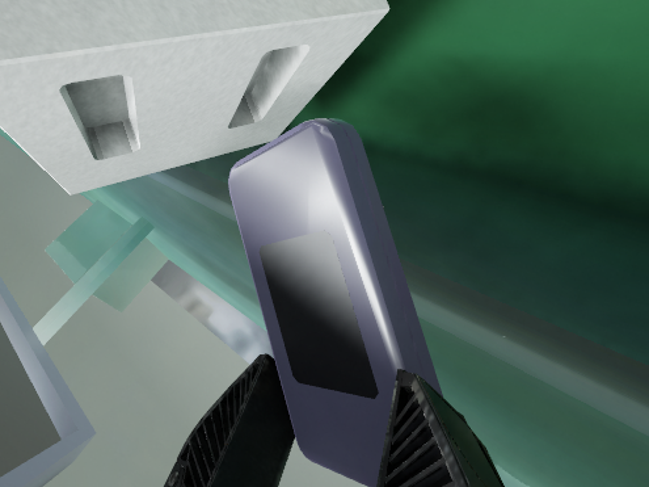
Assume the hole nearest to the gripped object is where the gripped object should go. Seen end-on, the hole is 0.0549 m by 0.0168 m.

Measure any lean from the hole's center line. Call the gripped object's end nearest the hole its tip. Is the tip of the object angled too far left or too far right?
Too far right
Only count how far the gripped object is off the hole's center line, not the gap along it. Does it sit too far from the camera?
No.
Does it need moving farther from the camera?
Yes.
